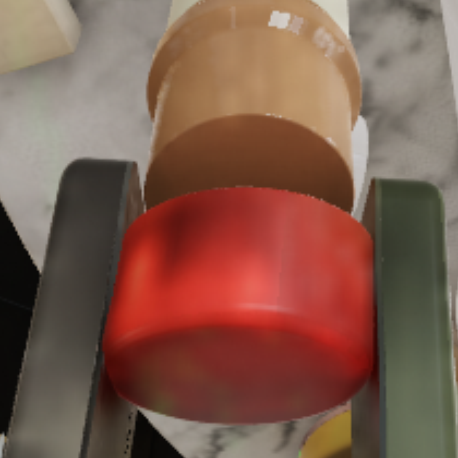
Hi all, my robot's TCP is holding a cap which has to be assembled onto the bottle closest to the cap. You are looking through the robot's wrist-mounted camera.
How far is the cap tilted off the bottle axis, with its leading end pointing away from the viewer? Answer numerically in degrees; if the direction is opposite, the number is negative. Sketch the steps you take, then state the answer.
Leading end at [247, 257]
10 mm back along its center line: [243, 357]
If it were straight, that would be at [245, 337]
The difference has a component of 23.5 px away from the viewer
At about 7.68 px/mm, that's 23.5 / 7.68 = 3.1 mm
Its rear end leans asin(3.1 / 10) = 18° that way, so its leading end points toward the viewer
=> -18
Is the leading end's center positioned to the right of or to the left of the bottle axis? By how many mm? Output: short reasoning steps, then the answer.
Leading end at [247, 257], bottle at [249, 200]
Gap along the axis ≈ 10.3 mm
Pushed straight on, it lands at [249, 188]
Its miss has a component of 0.6 px to the left
Scale that way ≈ 9.5 px/mm
Offset = 0.6 / 9.5 = 0.1 mm
=> Left, 0.1 mm
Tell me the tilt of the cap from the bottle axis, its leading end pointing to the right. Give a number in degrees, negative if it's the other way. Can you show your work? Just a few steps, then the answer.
Leading end at [247, 257]
10 mm back along its center line: [243, 357]
If it were straight, that would be at [245, 337]
The difference has a component of 2.3 px to the left
At about 11.38 px/mm, that's 2.3 / 11.38 = 0.2 mm
Its rear end leans asin(0.2 / 10) = 1° that way, so its leading end points to the right
=> 1
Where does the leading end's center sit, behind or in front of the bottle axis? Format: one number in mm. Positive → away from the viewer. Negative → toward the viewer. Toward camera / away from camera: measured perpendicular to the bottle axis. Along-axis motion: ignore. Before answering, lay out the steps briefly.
Leading end at [247, 257], bottle at [249, 200]
Gap along the axis ≈ 10.3 mm
Pushed straight on, it lands at [249, 188]
Its miss has a component of 12.8 px toward the viewer
Scale that way ≈ 7.3 px/mm
Offset = 12.8 / 7.3 = 1.8 mm
=> -1.8
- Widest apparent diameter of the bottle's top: 213 px
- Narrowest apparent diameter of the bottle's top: 163 px
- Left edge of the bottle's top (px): [141, 198]
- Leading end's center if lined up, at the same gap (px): [248, 270]
